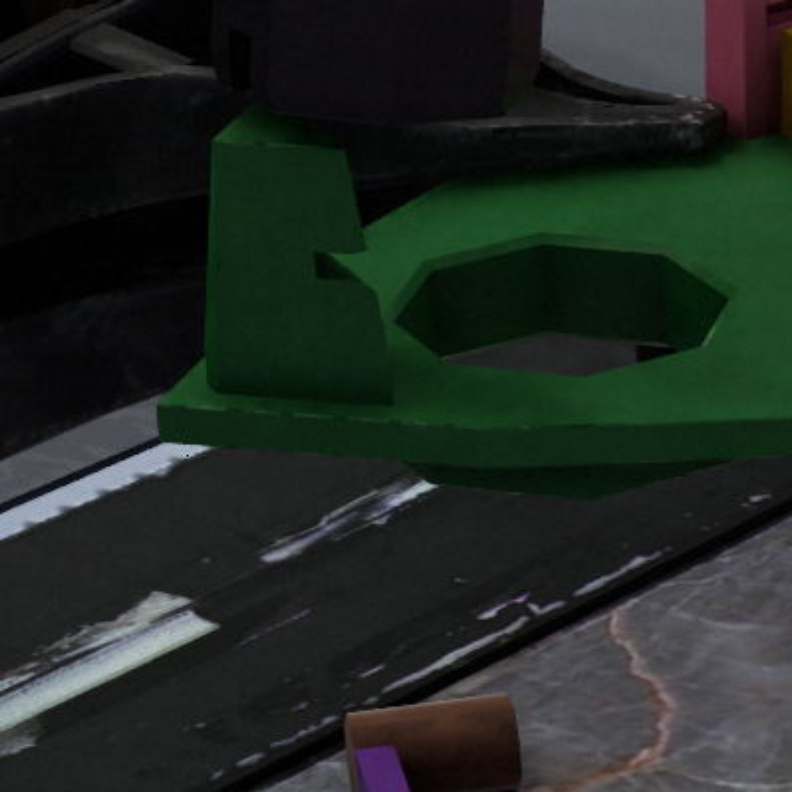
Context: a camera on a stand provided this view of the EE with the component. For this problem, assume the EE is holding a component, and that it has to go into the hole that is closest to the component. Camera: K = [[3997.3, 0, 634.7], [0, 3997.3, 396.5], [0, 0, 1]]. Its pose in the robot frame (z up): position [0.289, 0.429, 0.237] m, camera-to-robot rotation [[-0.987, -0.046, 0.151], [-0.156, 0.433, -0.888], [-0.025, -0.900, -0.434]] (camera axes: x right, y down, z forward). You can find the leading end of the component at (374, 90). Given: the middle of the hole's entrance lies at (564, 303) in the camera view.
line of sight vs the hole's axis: 66°
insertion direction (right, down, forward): [0.02, 0.90, 0.43]
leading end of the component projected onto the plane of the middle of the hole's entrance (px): (389, 350)
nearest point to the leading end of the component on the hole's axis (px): (554, 47)
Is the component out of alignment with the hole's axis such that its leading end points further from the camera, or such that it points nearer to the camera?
nearer
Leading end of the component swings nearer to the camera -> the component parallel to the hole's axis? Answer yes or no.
no
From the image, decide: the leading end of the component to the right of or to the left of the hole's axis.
left
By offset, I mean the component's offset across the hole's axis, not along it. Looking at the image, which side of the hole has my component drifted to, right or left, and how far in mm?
Left, 25 mm
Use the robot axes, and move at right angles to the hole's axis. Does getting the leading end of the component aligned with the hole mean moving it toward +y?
no
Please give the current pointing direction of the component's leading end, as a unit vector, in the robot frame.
[0.07, 0.17, -0.98]
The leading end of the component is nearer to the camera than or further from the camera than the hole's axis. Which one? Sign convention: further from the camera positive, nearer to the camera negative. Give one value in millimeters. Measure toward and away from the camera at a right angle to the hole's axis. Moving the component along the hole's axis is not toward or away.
-13
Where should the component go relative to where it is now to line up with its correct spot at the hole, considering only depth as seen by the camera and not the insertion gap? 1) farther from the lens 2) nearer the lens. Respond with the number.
1
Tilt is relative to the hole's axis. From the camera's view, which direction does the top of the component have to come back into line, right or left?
Left
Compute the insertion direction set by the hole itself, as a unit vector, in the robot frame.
[0.00, 0.00, -1.00]
